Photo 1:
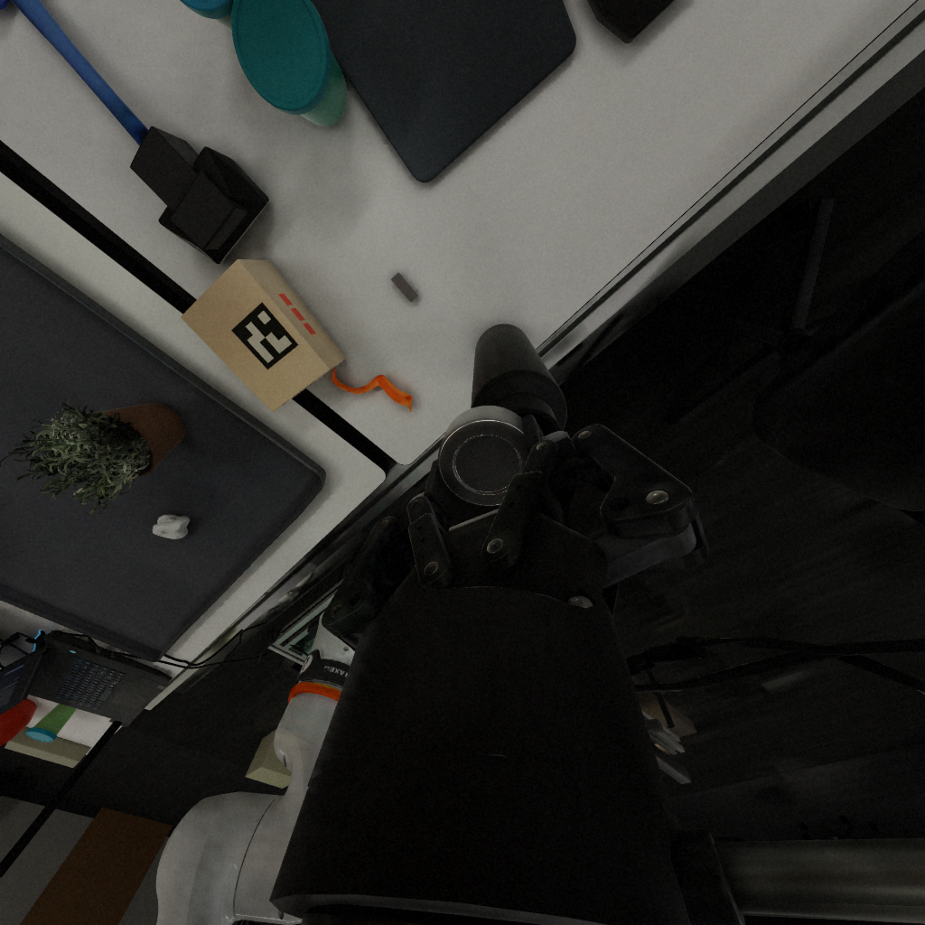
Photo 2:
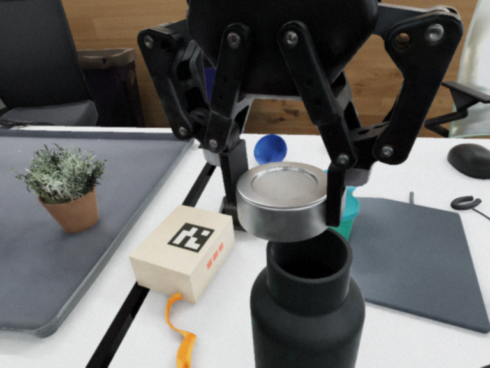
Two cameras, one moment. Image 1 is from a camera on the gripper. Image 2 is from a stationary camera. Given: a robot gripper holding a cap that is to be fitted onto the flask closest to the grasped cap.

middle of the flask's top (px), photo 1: (524, 443)
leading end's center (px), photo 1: (488, 448)
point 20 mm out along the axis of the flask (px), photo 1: (528, 459)
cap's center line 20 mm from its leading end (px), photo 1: (487, 464)
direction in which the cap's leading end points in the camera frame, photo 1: [0.10, -0.48, 0.87]
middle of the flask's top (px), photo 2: (308, 249)
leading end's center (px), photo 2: (284, 213)
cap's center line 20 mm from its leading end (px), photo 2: (284, 184)
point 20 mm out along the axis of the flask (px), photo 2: (310, 222)
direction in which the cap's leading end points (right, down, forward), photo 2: [0.07, 0.87, 0.48]
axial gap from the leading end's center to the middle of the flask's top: 11.1 mm
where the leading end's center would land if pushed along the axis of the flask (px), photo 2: (284, 227)
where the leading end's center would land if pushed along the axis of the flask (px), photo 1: (488, 440)
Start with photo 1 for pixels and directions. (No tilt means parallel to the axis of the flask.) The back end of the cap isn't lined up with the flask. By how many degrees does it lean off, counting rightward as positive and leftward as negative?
-2.7°
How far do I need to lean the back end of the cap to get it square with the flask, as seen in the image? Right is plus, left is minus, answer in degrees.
2.7°
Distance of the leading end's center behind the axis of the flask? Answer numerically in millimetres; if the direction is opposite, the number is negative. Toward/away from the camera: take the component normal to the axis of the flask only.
-5.9
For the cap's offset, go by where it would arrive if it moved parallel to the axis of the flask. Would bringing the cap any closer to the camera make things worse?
Yes
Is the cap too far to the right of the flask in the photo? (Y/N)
N
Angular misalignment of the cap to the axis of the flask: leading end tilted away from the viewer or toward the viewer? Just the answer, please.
away
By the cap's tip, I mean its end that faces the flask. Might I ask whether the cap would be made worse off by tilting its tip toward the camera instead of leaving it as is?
No
